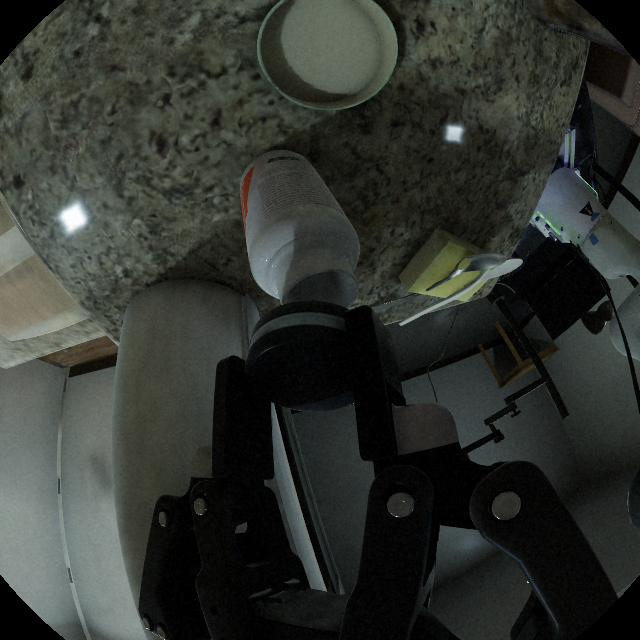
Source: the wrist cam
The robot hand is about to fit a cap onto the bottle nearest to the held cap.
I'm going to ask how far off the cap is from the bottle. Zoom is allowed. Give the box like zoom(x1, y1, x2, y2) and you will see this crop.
zoom(180, 210, 390, 420)
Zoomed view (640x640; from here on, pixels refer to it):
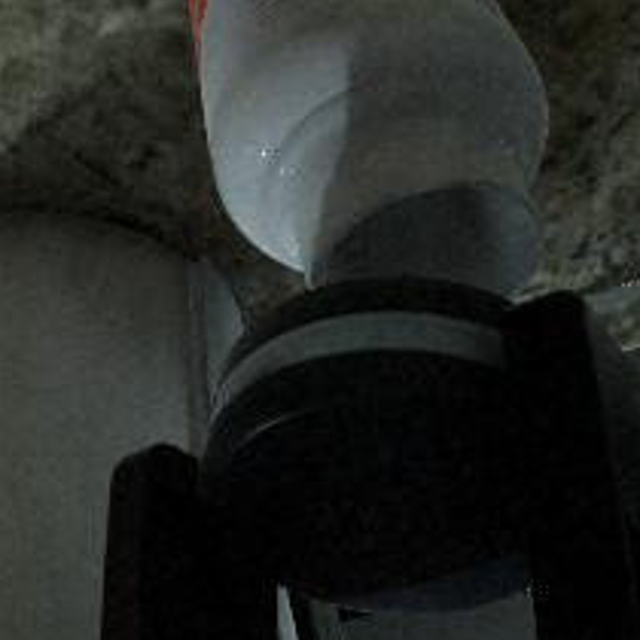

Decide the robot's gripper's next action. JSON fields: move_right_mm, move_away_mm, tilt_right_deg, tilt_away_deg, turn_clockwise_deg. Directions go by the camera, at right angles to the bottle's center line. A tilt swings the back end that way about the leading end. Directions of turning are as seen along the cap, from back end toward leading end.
{"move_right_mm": 8.5, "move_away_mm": 6.1, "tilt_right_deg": 14, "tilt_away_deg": 15, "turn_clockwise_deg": 0}

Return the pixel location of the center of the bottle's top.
[430, 270]

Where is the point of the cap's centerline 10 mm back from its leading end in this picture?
[399, 490]

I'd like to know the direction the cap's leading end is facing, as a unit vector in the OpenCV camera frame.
[0.02, -0.68, 0.73]

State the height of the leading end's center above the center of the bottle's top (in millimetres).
23 mm

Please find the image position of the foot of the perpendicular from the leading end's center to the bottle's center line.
[484, 416]

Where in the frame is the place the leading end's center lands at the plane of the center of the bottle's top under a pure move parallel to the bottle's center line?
[356, 263]
